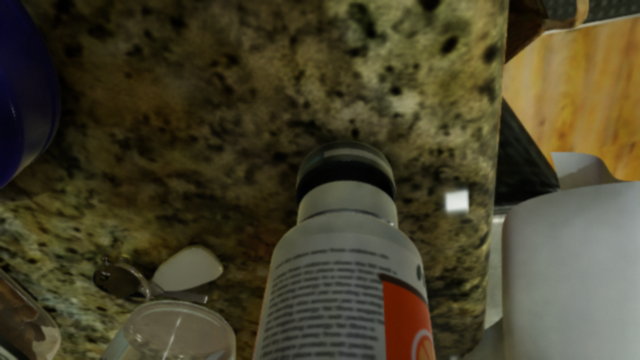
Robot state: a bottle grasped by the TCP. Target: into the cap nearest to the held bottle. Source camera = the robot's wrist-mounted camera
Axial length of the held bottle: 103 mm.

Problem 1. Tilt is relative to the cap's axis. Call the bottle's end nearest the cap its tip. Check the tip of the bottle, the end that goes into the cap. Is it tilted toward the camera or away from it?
Toward the camera
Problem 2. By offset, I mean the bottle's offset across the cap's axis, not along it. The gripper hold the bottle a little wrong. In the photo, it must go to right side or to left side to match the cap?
Left side
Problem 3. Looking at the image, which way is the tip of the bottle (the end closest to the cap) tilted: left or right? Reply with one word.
right
